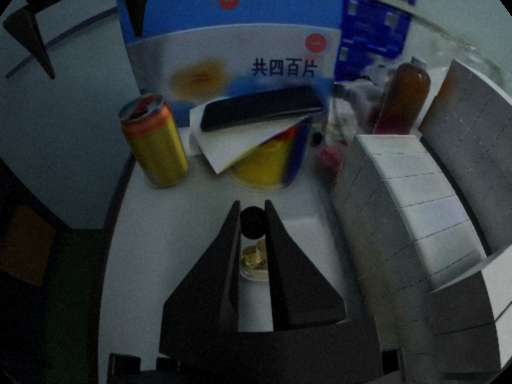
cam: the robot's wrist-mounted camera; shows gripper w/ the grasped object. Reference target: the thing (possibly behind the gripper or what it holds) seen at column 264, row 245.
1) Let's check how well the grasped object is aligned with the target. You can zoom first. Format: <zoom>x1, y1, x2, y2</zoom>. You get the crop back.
<zoom>220, 180, 320, 280</zoom>
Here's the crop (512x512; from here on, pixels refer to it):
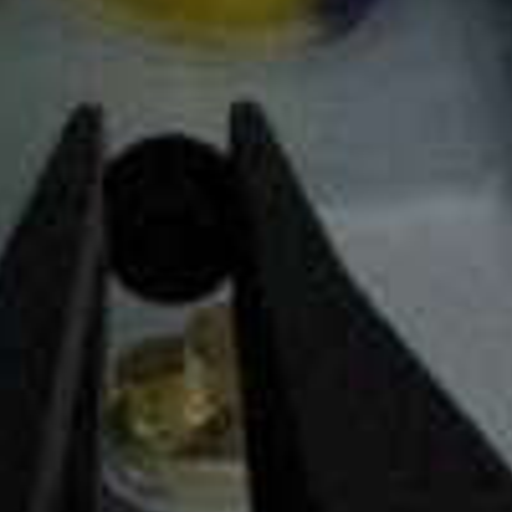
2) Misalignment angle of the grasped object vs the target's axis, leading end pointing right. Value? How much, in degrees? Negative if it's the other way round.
0
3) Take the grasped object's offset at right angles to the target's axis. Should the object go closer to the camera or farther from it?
Farther
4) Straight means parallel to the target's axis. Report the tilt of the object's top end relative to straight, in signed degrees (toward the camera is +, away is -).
-12°
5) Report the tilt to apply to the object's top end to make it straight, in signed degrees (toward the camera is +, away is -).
+12°
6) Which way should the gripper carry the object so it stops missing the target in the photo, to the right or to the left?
It should carry it to the right.
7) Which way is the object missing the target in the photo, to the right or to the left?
It's missing it to the left.
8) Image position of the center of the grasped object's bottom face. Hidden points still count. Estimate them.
(172, 256)
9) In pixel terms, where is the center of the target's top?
(226, 335)
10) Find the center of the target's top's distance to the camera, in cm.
15.8 cm
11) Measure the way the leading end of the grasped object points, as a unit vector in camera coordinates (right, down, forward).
[0.01, 0.75, 0.66]
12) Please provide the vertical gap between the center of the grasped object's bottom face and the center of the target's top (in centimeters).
3.03 cm
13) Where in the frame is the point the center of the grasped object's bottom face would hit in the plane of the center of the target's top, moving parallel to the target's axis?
(178, 350)
